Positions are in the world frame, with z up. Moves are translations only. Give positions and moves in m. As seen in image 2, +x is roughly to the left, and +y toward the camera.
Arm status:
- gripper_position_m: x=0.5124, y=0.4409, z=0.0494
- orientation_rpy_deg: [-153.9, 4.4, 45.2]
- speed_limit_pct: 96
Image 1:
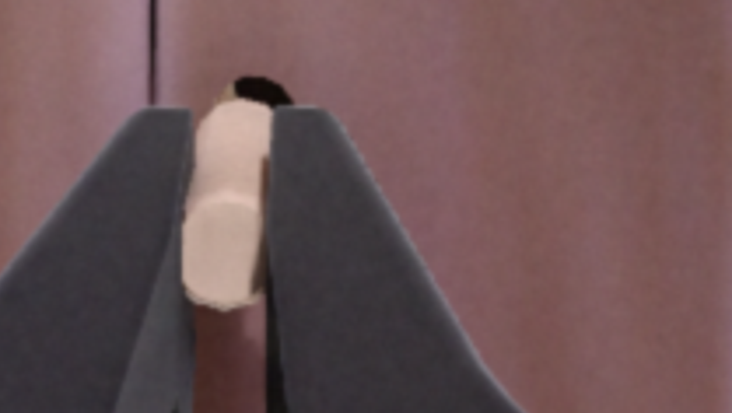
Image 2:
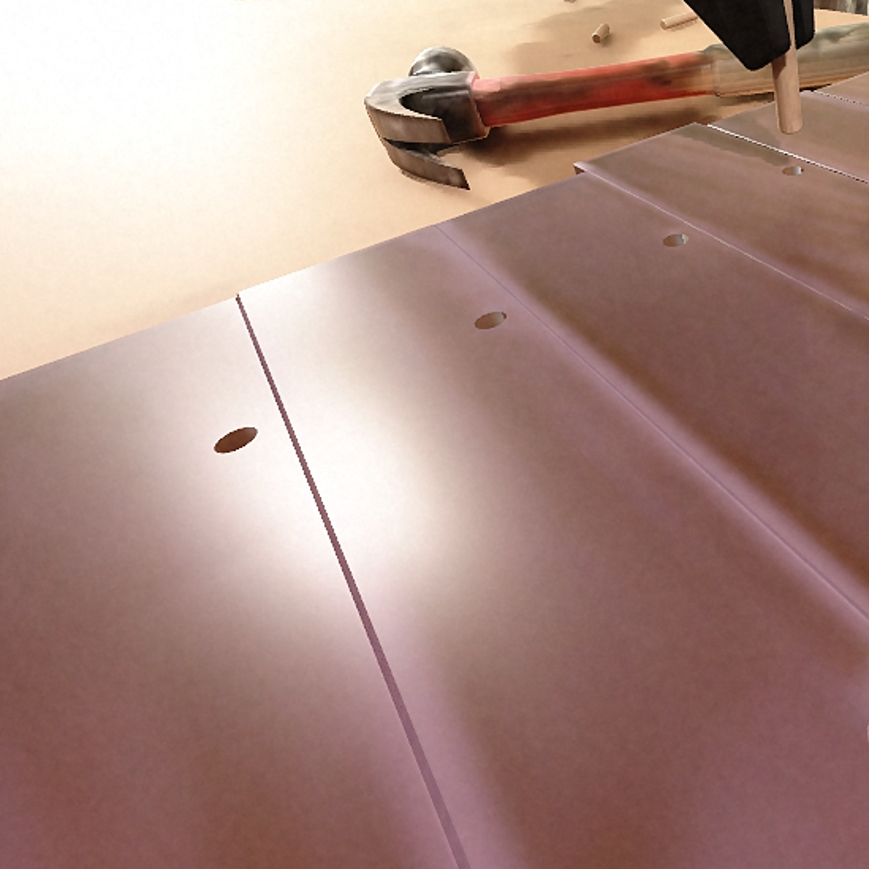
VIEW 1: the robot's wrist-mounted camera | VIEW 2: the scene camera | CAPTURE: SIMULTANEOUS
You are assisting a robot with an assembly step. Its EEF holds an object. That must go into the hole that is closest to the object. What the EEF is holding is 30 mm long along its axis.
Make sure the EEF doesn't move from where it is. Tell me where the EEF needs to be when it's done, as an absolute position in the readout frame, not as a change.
x=0.5124, y=0.4409, z=0.0494

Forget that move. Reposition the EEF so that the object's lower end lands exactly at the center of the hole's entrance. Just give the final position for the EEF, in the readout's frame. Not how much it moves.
x=0.5127, y=0.4401, z=0.0389
